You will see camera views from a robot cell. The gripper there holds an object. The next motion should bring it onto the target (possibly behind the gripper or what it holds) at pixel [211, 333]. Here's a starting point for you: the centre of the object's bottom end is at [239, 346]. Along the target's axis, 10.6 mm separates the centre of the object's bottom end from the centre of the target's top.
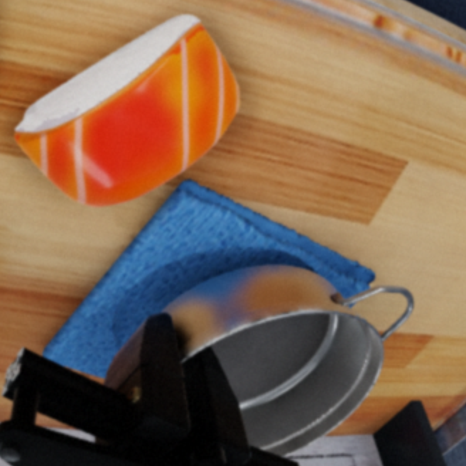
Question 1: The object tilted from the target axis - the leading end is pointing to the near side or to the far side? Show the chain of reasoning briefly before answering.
If it were straight, the object would be seen about 57° from end-on
It's seen about 53° from end-on
Its tail end leans 57 - 53 = 4° to the near side, so its leading end points to the far side
Answer: far side
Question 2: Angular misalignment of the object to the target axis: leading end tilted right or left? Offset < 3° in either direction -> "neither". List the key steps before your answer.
Leading end at [239, 346]
30 mm back along its center line: [264, 403]
If it were straight, that would be at [253, 409]
The difference has a component of 12.2 px right
At about 2.64 px/mm, that's 12.2 / 2.64 = 4.6 mm
Its tail end leans asin(4.6 / 30) = 9° that way, so its leading end points left
Answer: left
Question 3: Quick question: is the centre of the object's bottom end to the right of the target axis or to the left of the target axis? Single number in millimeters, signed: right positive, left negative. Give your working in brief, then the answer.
Leading end at [239, 346], target at [211, 333]
Gap along the axis ≈ 10.6 mm
Pushed straight on, it lands at [235, 326]
Its miss has a component of 24.8 px right
Scale that way ≈ 2.35 px/mm
Offset = 24.8 / 2.35 = 10.6 mm
Answer: 10.6
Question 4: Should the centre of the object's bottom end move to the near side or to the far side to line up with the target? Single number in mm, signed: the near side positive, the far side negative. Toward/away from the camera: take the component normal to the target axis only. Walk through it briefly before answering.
Leading end at [239, 346], target at [211, 333]
Gap along the axis ≈ 10.6 mm
Pushed straight on, it lands at [235, 326]
Its miss has a component of 2.4 px to the near side
Scale that way ≈ 1.35 px/mm
Offset = 2.4 / 1.35 = 1.8 mm
Answer: -1.8
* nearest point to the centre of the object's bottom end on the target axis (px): [215, 353]
